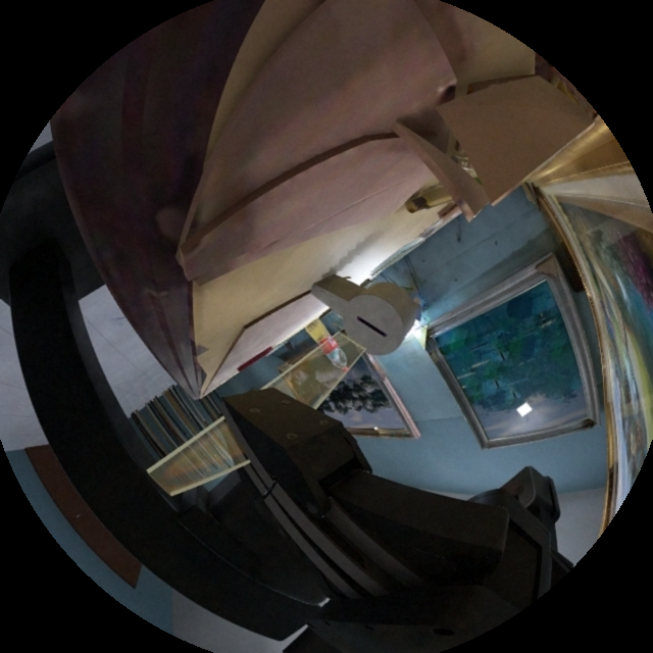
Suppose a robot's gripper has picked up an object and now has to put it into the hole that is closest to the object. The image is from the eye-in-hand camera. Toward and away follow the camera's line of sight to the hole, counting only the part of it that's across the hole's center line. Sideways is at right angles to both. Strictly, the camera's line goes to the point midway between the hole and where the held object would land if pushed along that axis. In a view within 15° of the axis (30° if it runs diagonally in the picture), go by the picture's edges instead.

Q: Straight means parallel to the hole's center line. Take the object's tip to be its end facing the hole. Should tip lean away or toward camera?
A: toward

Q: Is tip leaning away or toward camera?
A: away
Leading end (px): (352, 340)
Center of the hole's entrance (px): (371, 326)
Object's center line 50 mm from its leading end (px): (333, 359)
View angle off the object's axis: 22°
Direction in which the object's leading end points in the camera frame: [0.37, -0.21, 0.91]
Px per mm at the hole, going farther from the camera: 0.8
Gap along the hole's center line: 33.7 mm
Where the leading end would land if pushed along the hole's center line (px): (369, 324)
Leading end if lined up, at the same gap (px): (355, 342)
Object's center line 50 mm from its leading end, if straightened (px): (319, 370)
